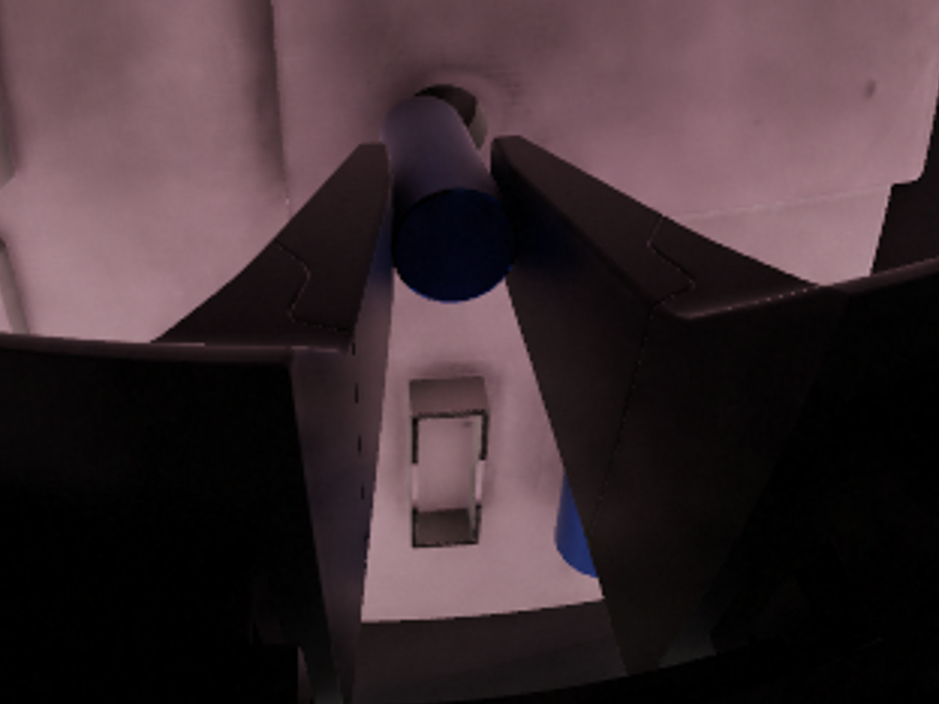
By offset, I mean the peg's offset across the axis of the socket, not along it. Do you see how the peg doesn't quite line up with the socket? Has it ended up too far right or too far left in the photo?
It's ended up too far left.
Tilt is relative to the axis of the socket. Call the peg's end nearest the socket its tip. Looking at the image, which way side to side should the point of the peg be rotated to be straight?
Right
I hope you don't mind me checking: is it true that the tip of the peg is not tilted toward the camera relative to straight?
Yes
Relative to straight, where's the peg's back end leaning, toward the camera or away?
It's leaning toward the camera.
